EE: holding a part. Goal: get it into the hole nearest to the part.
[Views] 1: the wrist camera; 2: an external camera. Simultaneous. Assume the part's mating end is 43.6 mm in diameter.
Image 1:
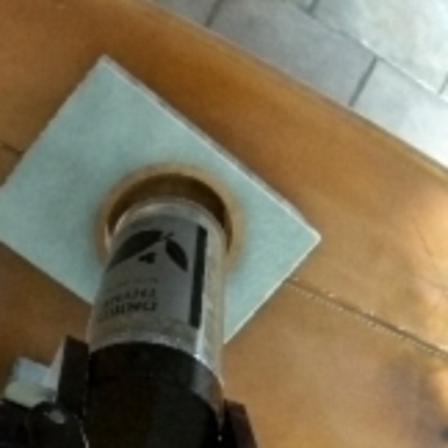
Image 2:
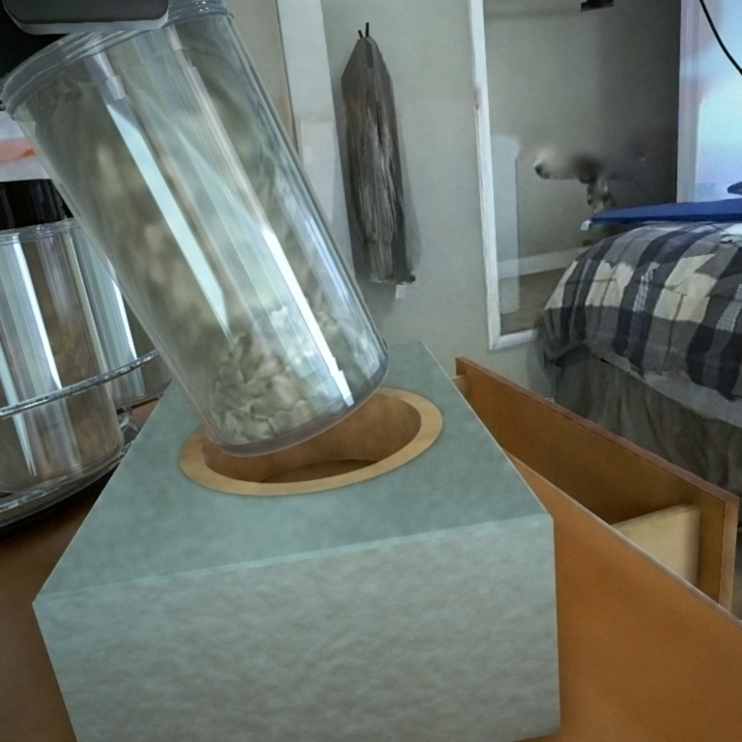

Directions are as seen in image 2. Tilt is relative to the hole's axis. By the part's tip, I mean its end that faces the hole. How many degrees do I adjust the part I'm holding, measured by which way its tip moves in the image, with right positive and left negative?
-18°

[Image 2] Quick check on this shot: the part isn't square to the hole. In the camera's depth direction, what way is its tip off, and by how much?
Away from the camera, 2°
